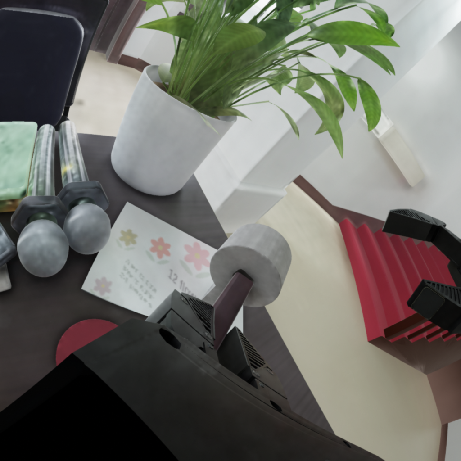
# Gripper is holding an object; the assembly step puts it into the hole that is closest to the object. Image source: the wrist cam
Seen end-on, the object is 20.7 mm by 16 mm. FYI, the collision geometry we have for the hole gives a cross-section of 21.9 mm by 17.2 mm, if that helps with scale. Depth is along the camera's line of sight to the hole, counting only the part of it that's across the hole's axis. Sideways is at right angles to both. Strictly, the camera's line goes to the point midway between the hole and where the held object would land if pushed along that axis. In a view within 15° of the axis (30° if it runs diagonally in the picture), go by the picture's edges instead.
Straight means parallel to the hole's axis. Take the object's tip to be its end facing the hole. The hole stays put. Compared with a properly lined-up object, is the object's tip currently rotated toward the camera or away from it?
The tip is rotated 7° away from the camera.

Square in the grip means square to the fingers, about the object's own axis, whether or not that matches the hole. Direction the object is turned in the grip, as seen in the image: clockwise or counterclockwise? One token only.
counterclockwise

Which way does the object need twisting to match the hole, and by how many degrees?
Clockwise, 11°

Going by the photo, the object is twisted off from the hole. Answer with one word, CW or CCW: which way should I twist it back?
CW

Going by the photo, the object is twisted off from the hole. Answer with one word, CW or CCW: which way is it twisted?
CCW
